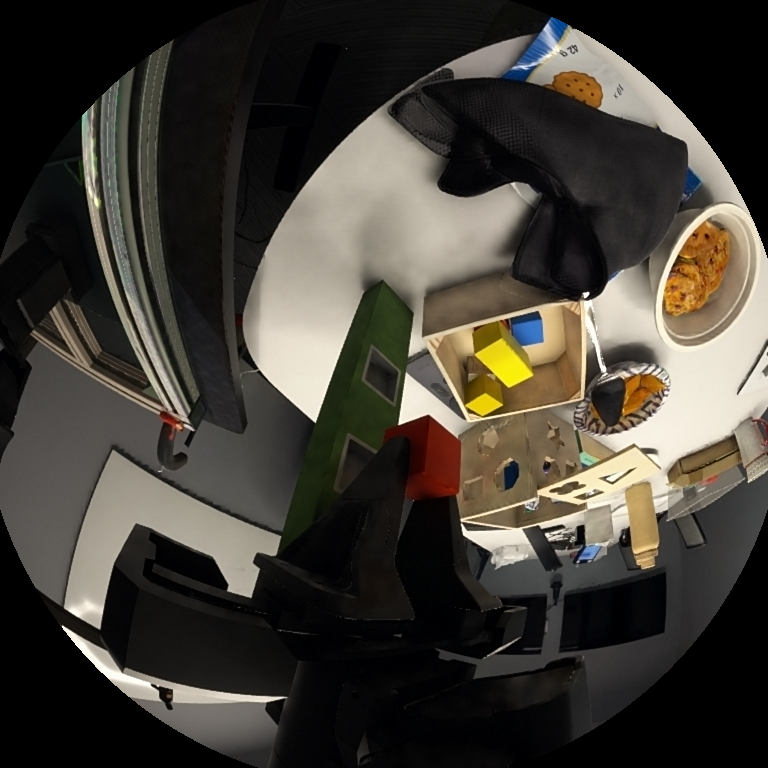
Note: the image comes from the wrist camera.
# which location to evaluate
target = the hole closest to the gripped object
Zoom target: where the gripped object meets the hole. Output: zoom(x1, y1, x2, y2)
zoom(320, 380, 510, 570)
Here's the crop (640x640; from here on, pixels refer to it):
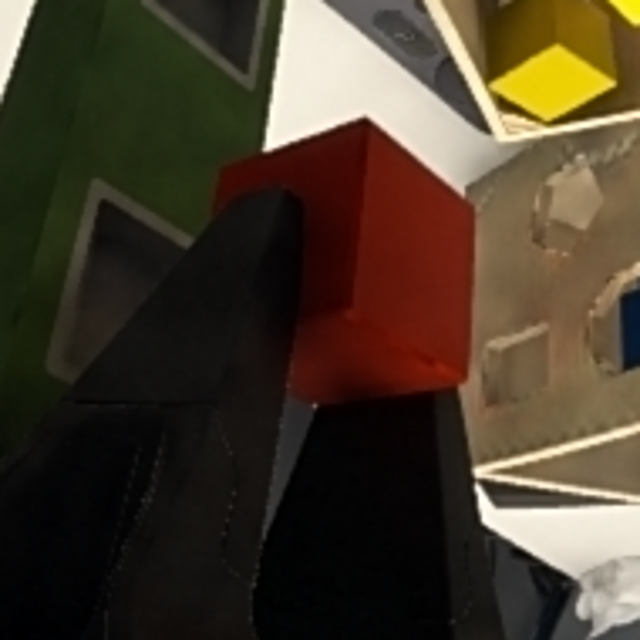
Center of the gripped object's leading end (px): (266, 289)
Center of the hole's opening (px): (144, 309)
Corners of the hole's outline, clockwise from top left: (100, 195), (215, 266), (188, 417), (60, 360)
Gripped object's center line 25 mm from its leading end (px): (408, 256)
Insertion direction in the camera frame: [-0.75, 0.32, 0.58]
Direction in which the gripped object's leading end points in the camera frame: [-0.71, 0.35, 0.61]
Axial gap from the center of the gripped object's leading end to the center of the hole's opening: 27.3 mm
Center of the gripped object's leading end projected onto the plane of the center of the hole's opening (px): (137, 311)
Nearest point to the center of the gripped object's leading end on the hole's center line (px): (273, 287)
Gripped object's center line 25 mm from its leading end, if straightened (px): (413, 260)
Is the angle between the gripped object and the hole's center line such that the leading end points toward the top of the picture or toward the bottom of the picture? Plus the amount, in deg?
Down, 2°
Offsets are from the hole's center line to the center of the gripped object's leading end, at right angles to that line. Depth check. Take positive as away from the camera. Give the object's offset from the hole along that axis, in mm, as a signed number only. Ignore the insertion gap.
-1.7
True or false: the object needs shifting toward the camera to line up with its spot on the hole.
False
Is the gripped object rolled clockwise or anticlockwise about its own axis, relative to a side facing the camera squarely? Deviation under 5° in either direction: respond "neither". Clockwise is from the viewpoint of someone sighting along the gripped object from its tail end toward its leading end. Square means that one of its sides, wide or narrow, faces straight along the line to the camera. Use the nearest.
Clockwise
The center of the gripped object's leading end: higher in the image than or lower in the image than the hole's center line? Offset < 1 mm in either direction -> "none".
none
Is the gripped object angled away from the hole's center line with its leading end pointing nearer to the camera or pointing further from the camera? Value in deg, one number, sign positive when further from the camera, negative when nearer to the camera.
2
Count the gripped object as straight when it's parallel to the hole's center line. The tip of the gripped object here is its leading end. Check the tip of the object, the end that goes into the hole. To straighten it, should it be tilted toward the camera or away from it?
Toward the camera
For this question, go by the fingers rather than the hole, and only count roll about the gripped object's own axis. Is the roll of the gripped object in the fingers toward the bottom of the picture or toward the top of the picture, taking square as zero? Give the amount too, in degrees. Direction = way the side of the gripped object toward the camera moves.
Up, 1°
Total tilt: 3°
